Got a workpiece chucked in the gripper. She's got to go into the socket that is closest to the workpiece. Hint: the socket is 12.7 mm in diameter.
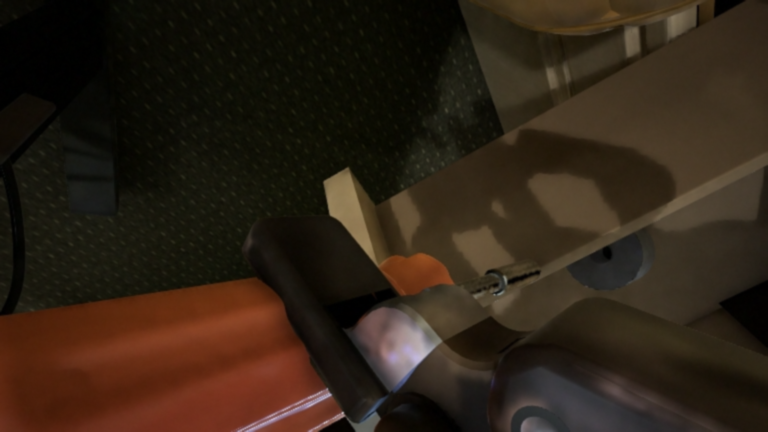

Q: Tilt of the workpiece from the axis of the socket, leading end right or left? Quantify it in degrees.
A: left, 1.5°
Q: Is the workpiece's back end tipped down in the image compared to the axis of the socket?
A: yes
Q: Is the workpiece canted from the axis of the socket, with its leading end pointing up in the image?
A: yes
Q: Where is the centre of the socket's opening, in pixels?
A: (600, 253)
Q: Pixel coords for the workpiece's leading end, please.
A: (538, 267)
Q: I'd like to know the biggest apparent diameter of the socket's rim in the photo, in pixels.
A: 23 px
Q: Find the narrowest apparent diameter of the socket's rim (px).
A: 20 px
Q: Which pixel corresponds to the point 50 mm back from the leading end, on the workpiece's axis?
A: (488, 283)
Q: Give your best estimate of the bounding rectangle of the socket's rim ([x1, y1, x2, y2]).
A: [589, 243, 611, 263]
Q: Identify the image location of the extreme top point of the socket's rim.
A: (600, 243)
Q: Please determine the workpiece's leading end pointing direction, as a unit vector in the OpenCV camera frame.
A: [0.63, -0.02, 0.77]
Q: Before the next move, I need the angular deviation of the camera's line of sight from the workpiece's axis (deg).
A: 20.7°
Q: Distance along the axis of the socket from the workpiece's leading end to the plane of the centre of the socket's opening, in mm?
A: Unclear when looking along the axis: probably 88 to 118 mm. A side view would help.
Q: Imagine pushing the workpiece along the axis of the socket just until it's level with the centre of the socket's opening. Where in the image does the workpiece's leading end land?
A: (597, 254)
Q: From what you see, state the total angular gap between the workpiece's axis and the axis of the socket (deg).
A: 2.5°
